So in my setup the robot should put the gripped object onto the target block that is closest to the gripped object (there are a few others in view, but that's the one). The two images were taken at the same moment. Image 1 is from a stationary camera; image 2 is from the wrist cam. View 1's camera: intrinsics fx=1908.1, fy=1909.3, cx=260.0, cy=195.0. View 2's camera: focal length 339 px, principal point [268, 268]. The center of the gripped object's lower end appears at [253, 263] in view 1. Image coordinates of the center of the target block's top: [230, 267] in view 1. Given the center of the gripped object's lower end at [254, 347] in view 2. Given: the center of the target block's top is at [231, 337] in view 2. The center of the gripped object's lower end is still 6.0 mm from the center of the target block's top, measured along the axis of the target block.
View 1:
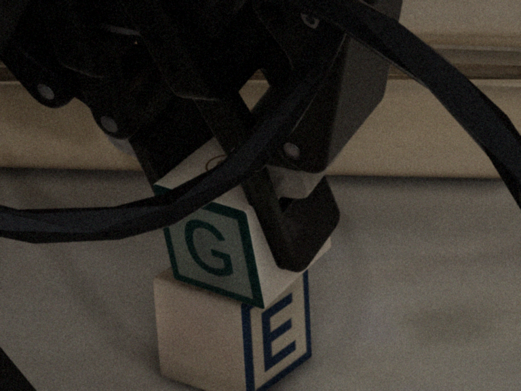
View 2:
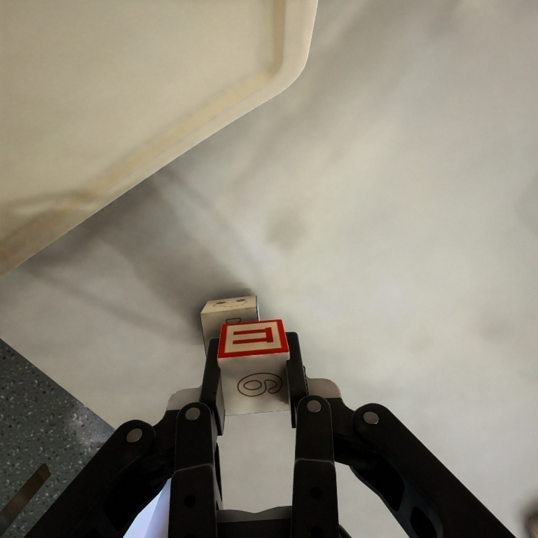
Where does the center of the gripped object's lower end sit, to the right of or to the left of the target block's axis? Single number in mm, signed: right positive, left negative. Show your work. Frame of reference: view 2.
Leading end at [254, 347], target block at [231, 337]
Gap along the axis ≈ 6.0 mm
Pushed straight on, it lands at [254, 343]
Its miss has a component of 22.8 px right
Scale that way ≈ 1.92 px/mm
Offset = 22.8 / 1.92 = 11.9 mm
Answer: 11.9
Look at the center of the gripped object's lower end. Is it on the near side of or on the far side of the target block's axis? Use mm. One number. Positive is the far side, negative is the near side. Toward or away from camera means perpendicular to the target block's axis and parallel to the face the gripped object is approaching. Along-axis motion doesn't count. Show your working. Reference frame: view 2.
View 2: leading end at [254, 347], target block at [231, 337]
View 1: leading end at [253, 263], target block at [230, 267]
Let g be the gap along the axis, d the offset away from view 2's camera, and s the offset to the right in view 2
s ≈ 11.9 mm
In view 2 it looks 2.5 mm out along the axis: 0.33 g + 0.94 d - 0.09 s = 2.5
In view 1 it looks 0.7 mm out along the axis: 0.9 g - 0.28 d - 0.35 s = 0.7
Solving: g = 5.9 mm, d = 1.7 mm
Answer: 1.7
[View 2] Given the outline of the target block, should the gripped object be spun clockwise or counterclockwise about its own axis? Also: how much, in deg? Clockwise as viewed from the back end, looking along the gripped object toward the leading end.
3° counterclockwise
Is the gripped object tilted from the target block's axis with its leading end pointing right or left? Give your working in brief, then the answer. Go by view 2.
Leading end at [254, 347]
20 mm back along its center line: [255, 371]
If it were straight, that would be at [253, 363]
The difference has a component of 2.3 px right
At about 2.23 px/mm, that's 2.3 / 2.23 = 1.0 mm
Its back end leans asin(1.0 / 20) = 3° that way, so its leading end points left
Answer: left
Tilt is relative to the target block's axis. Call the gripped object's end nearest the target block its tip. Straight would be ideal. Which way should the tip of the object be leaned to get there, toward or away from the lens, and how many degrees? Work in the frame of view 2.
Away from the lens, 11°
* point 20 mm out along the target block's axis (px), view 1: [225, 198]
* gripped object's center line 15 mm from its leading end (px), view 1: [243, 216]
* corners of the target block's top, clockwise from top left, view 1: [149, 277], [218, 234], [309, 258], [242, 304]
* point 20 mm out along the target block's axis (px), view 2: [228, 352]
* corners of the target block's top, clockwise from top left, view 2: [198, 313], [257, 306], [264, 361], [206, 369]
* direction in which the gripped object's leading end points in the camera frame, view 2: [-0.07, -0.31, 0.95]
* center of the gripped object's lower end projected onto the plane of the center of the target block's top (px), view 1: [254, 284]
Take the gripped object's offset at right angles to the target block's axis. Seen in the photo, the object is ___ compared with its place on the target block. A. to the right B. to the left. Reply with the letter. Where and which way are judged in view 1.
A
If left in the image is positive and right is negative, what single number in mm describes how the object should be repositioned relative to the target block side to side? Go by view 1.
+6.1 mm
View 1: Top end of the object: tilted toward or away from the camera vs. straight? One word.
toward
